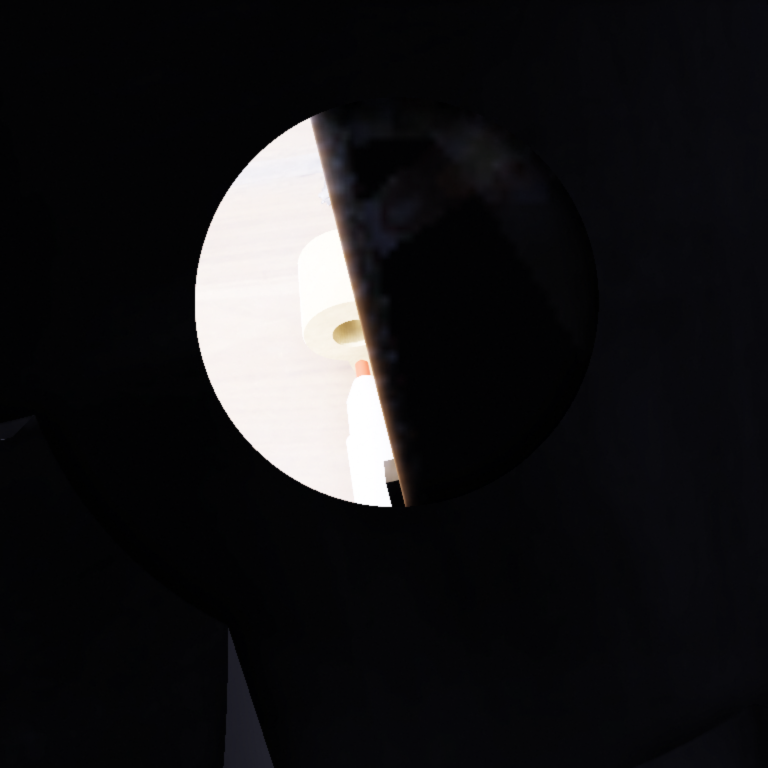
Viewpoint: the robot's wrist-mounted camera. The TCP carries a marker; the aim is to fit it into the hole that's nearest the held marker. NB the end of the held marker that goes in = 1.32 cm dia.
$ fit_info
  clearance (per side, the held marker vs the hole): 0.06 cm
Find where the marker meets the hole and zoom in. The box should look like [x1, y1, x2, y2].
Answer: [220, 260, 450, 490]
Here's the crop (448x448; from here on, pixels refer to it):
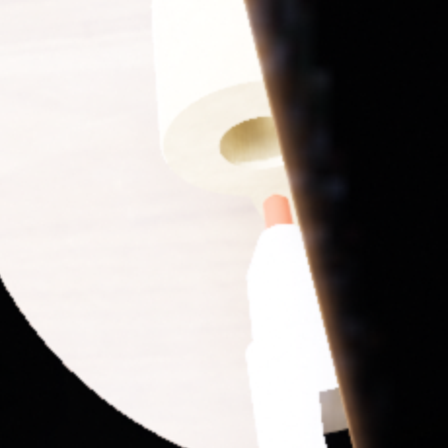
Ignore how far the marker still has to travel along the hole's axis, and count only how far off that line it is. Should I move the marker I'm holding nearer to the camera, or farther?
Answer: I should move it nearer.
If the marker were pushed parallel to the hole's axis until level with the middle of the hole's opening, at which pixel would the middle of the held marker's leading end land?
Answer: [271, 175]
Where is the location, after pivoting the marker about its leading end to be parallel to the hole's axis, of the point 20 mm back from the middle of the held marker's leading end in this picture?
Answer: [289, 303]
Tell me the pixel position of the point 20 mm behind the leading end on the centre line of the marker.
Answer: [293, 301]
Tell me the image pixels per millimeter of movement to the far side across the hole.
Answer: 3.6
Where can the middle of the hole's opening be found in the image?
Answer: [265, 143]
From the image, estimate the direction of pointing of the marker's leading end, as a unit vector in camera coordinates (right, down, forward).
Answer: [-0.17, -0.86, 0.47]
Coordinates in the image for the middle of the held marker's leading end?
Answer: [274, 192]
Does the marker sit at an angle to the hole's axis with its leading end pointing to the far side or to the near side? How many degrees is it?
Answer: far side, 1 deg
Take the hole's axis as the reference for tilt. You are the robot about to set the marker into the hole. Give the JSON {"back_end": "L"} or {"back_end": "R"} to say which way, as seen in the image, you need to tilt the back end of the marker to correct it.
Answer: {"back_end": "L"}
